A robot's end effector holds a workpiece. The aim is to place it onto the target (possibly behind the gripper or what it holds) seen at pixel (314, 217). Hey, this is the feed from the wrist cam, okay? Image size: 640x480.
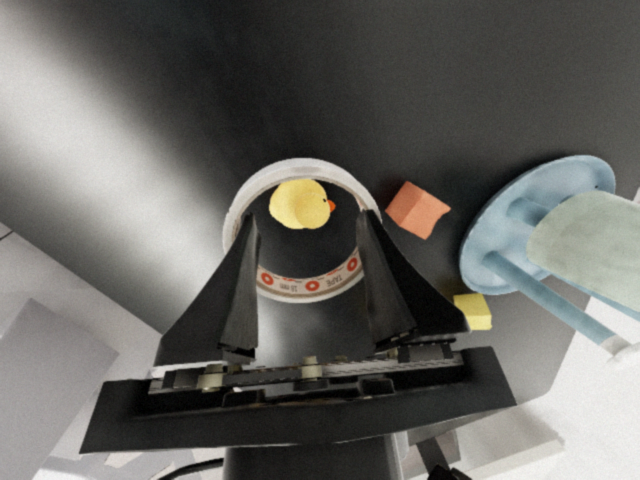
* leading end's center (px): (304, 231)
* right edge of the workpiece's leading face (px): (372, 212)
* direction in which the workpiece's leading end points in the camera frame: [-0.16, -0.51, 0.84]
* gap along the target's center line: 25 mm
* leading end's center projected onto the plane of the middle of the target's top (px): (300, 215)
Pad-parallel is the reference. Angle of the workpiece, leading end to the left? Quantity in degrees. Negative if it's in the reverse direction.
4
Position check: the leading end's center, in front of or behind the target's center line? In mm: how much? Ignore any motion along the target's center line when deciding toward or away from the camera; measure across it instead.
5 mm in front
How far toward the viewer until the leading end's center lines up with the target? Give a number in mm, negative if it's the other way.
-5
